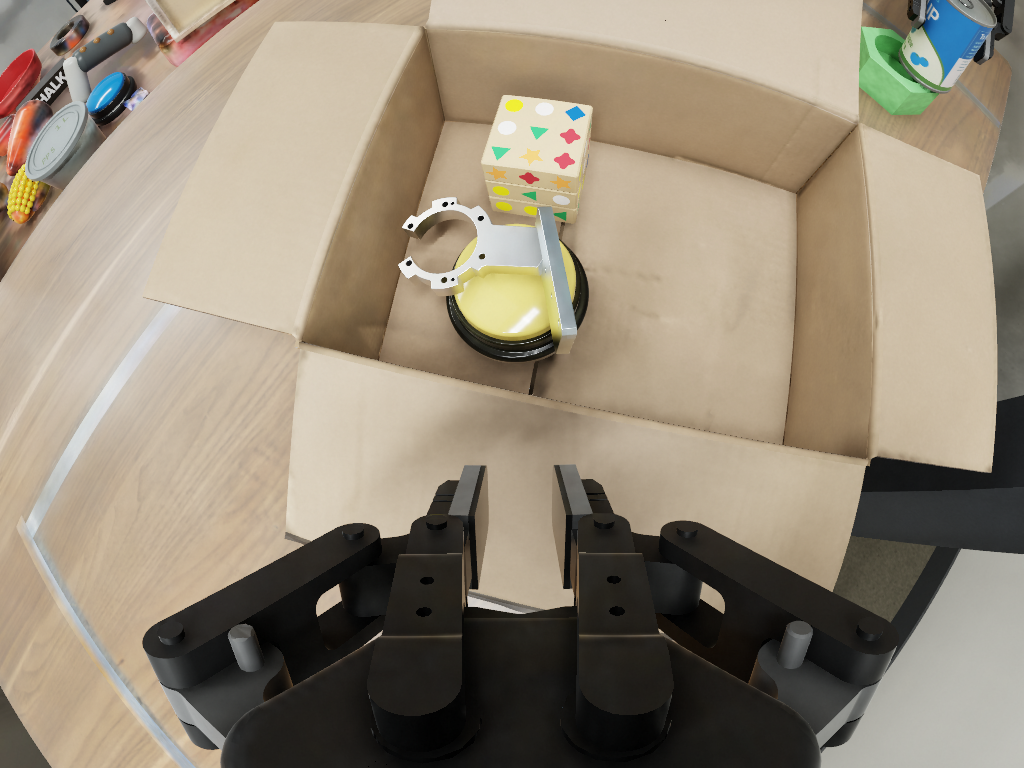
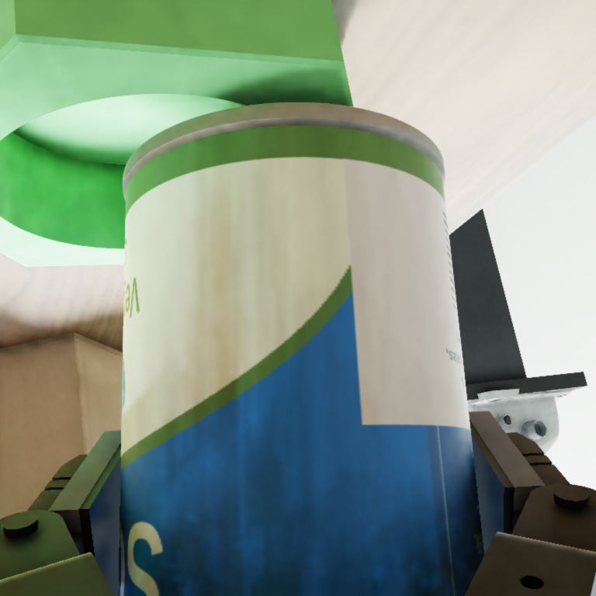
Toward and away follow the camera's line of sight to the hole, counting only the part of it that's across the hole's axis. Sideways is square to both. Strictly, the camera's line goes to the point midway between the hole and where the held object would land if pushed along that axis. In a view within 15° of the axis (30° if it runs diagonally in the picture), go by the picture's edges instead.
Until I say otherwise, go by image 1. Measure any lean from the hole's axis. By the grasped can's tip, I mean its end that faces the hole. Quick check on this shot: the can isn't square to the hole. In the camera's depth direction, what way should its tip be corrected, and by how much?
Toward the camera, 4°

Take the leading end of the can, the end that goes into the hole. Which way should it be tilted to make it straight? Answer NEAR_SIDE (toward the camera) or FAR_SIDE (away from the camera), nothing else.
NEAR_SIDE

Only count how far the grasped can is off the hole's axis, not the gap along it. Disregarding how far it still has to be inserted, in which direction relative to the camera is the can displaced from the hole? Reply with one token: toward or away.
away

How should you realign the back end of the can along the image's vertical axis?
Tilt it down

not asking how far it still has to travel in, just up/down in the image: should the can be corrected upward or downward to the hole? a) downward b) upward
b

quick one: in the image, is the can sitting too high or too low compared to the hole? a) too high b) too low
b

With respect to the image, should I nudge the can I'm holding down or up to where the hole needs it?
up
